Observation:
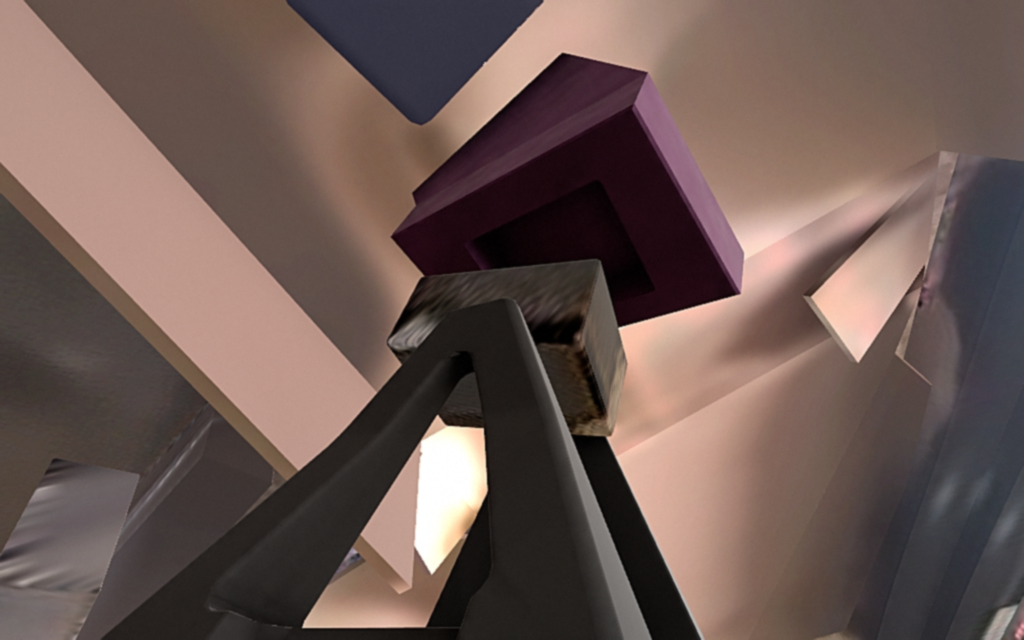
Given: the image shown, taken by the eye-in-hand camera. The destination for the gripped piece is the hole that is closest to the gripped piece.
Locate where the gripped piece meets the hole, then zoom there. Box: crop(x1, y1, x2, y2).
crop(300, 0, 730, 430)
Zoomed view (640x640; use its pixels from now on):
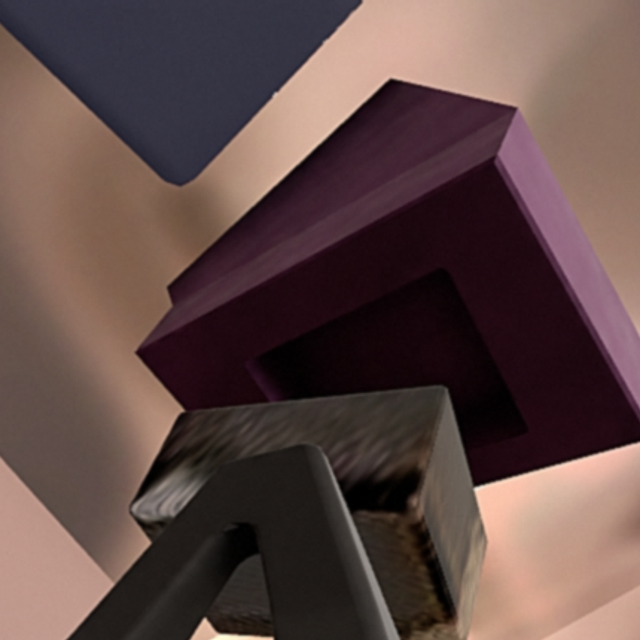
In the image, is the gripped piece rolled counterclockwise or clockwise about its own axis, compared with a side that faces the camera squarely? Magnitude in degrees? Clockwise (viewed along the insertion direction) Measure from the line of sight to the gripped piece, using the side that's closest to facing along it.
36° counterclockwise
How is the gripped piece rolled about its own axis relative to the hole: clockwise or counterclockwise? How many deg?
16° clockwise
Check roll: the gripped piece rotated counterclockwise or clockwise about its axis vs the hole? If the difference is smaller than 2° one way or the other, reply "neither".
clockwise
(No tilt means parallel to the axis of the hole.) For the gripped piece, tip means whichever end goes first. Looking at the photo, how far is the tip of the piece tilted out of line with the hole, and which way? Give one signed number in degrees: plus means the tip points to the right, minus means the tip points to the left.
-3°
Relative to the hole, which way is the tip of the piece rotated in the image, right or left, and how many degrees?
Left, 3 degrees
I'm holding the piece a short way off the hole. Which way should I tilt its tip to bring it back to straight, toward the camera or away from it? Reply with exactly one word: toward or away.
away
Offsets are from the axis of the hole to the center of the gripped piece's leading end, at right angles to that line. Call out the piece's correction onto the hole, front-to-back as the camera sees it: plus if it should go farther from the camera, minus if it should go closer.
+6.1 mm
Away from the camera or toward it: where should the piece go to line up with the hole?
Away from it
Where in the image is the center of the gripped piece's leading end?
(336, 473)
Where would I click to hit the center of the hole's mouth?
(381, 395)
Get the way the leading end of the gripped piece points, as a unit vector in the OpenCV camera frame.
[0.30, -0.74, 0.60]
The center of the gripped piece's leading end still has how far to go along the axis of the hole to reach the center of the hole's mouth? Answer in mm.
27.6 mm
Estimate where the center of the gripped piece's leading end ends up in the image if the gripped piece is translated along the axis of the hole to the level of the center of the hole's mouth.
(385, 367)
